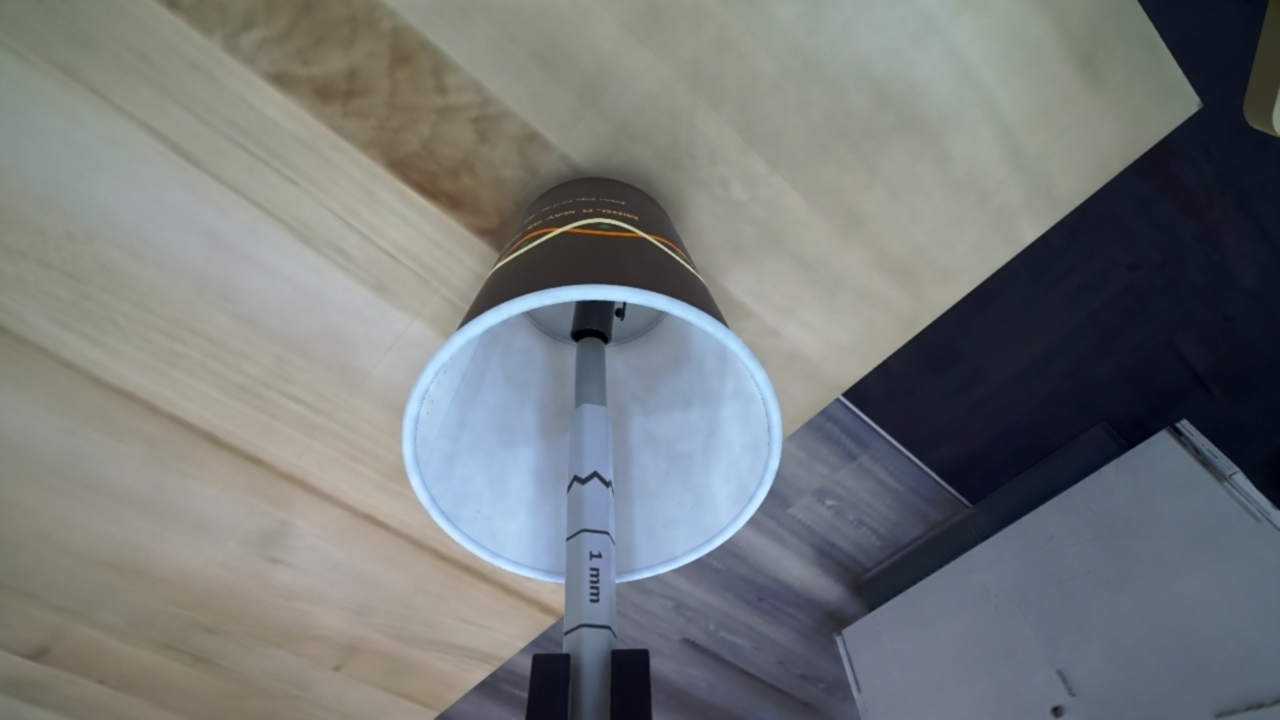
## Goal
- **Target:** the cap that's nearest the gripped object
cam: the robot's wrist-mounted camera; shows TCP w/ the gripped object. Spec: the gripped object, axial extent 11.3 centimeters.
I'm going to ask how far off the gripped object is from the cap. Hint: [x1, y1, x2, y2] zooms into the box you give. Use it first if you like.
[510, 320, 680, 490]
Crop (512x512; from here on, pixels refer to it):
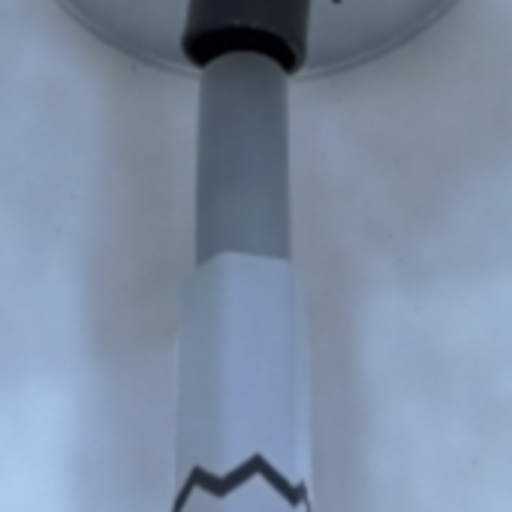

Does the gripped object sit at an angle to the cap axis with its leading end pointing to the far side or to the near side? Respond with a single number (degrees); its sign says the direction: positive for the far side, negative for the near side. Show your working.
If it were straight, the gripped object would be seen about 64° from end-on
It's seen about 43° from end-on
Its back end leans 64 - 43 = 21° to the near side, so its leading end points to the far side
So: +21

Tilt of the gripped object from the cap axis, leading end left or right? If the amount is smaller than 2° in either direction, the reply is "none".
Left

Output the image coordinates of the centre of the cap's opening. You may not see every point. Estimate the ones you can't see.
[243, 54]

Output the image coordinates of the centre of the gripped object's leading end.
[243, 85]

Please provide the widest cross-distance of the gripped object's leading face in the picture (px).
92

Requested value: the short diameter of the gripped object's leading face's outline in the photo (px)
66

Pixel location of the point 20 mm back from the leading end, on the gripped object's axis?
[243, 237]

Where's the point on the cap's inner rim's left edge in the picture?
[190, 47]

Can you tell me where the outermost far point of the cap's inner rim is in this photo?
[240, 77]

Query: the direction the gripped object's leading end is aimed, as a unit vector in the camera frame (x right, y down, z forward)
[-0.05, -0.70, 0.71]

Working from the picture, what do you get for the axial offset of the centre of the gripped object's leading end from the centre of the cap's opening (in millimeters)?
3.1

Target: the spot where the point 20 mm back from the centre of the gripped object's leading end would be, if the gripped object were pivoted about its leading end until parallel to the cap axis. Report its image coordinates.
[219, 277]

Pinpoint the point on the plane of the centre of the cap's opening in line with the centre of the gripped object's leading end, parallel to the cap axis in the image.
[246, 57]

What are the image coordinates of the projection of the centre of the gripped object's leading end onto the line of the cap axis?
[239, 82]
